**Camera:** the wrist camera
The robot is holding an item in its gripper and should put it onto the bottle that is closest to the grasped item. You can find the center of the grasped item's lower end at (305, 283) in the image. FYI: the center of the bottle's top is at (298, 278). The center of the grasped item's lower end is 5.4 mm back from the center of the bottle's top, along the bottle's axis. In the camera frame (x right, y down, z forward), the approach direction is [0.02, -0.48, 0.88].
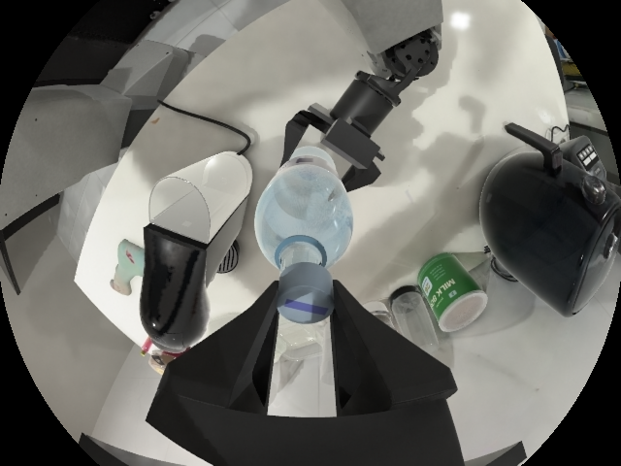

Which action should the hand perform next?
Move the item 4.0 mm left and 1.8 mm farther from the camera. Then push it straight on.
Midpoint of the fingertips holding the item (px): (305, 289)
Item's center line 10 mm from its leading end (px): (305, 296)
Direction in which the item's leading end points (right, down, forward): [0.00, -0.49, 0.87]
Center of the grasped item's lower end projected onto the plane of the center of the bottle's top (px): (306, 276)
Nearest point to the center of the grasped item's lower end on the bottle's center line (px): (298, 285)
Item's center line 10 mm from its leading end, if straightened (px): (305, 296)
